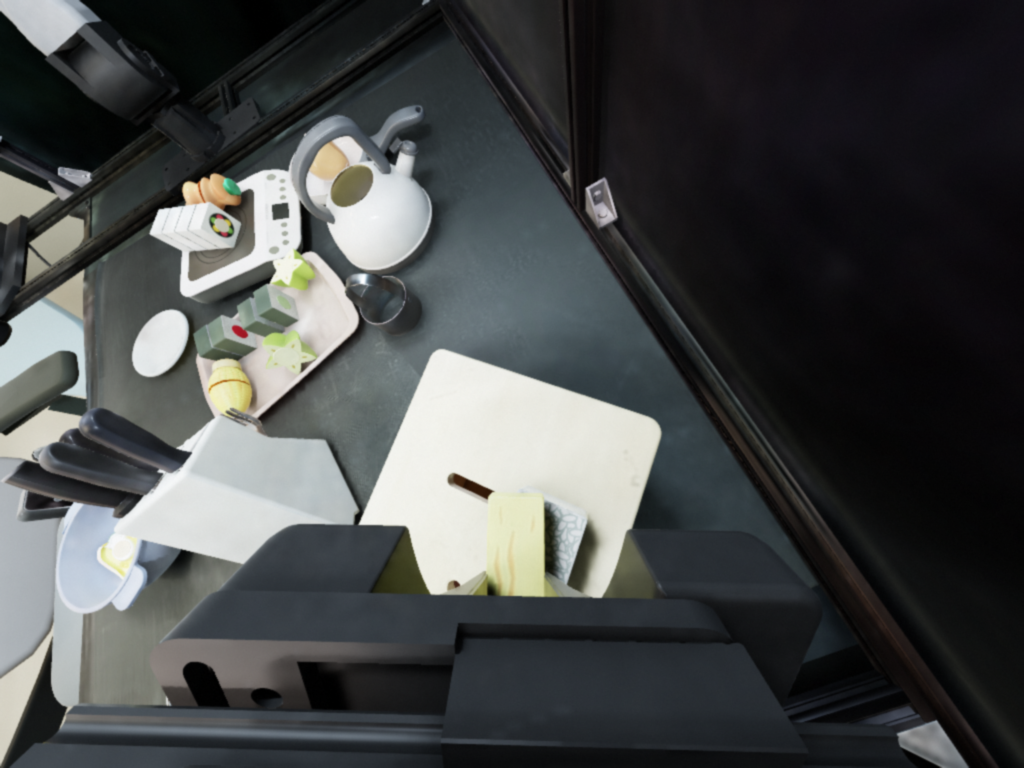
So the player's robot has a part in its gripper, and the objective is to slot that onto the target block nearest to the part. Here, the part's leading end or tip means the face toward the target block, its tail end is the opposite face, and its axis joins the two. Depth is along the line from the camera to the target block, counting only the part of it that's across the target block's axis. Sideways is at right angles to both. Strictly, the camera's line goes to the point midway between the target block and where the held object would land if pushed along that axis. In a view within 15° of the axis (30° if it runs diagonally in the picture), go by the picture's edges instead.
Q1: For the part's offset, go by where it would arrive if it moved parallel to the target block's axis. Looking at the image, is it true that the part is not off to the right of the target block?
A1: Yes

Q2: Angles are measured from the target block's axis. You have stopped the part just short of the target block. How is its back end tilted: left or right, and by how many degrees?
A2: Right, 10°

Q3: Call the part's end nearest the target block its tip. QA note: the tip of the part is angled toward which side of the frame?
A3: Left

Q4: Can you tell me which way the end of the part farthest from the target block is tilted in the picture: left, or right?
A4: Right

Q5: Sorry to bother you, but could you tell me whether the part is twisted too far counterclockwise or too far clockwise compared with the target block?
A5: Counterclockwise
